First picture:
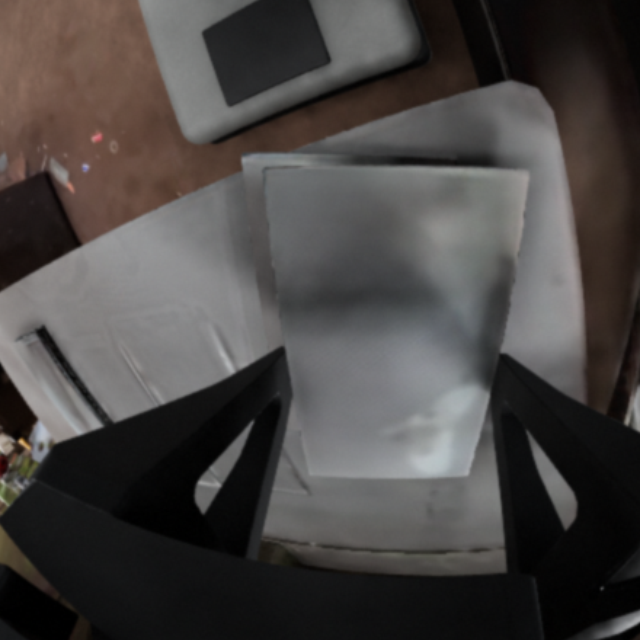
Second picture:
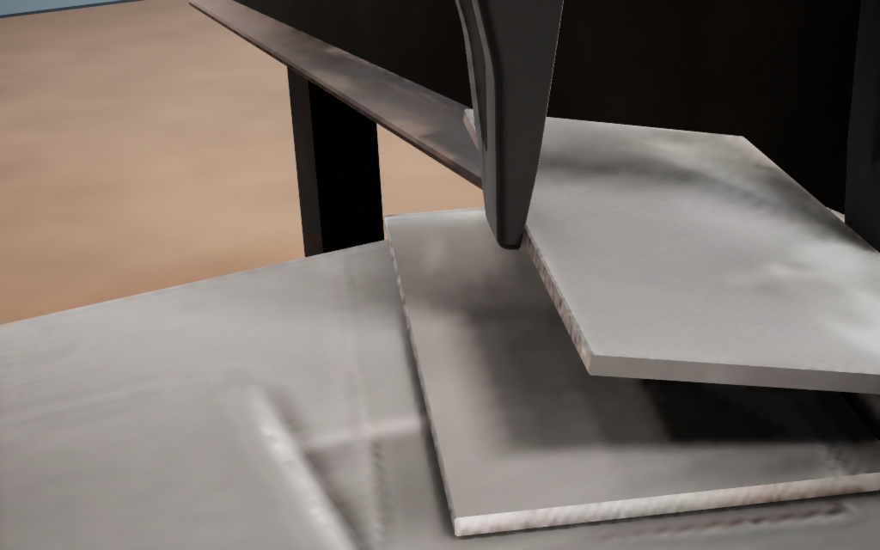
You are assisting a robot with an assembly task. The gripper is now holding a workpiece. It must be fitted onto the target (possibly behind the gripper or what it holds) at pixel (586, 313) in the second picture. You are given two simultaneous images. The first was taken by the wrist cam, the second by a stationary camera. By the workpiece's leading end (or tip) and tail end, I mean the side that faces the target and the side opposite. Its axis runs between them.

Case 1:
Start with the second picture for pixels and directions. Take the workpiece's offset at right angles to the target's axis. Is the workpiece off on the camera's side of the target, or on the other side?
the other side

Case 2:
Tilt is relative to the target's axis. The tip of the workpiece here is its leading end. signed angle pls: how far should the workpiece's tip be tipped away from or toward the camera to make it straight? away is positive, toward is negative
+3°

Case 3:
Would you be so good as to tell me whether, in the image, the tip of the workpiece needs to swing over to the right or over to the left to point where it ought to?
It needs to swing 10° over to the right.

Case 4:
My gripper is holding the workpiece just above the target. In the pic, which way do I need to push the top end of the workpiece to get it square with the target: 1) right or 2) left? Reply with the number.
2

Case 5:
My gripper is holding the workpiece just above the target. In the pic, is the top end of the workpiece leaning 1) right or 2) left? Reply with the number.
1

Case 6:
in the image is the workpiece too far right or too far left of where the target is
too far right

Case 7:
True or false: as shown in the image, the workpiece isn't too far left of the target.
True

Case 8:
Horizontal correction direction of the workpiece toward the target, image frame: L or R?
L
